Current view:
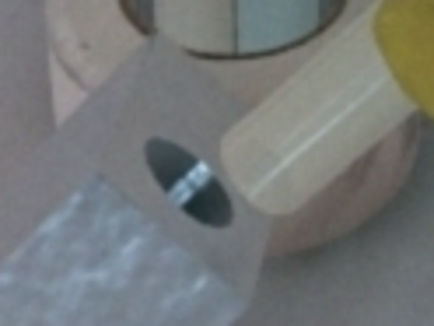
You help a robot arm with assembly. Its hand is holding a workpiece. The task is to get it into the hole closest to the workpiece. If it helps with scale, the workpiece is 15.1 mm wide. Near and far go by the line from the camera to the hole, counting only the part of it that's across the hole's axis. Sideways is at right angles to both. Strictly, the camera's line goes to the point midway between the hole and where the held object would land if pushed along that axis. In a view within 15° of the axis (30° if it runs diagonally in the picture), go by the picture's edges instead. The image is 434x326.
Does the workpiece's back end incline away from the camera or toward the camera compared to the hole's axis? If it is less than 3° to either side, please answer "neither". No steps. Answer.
toward
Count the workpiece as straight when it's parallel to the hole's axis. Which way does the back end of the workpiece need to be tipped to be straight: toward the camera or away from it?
The back end needs to be tipped away from the camera.
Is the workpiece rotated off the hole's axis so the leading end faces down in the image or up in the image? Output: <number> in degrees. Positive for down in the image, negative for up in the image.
-2
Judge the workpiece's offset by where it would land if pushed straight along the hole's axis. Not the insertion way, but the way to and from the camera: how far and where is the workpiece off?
3.4 mm too far from the camera
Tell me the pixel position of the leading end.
[260, 172]
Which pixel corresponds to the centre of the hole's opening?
[189, 183]
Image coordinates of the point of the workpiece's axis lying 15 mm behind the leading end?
[328, 114]
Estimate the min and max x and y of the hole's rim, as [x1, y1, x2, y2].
[144, 138, 233, 228]
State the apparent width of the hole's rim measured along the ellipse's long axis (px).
117
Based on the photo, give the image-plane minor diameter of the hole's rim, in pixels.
48
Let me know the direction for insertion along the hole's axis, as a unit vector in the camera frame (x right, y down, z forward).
[-0.57, 0.61, 0.55]
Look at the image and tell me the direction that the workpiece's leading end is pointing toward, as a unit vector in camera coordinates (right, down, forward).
[-0.49, 0.52, 0.70]
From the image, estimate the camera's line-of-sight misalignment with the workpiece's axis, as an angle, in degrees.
57
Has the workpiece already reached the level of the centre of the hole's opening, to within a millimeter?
no
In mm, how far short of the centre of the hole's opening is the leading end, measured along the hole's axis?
7.7 mm
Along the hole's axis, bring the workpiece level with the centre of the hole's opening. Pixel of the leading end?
[224, 206]
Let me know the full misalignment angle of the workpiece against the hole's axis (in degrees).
11
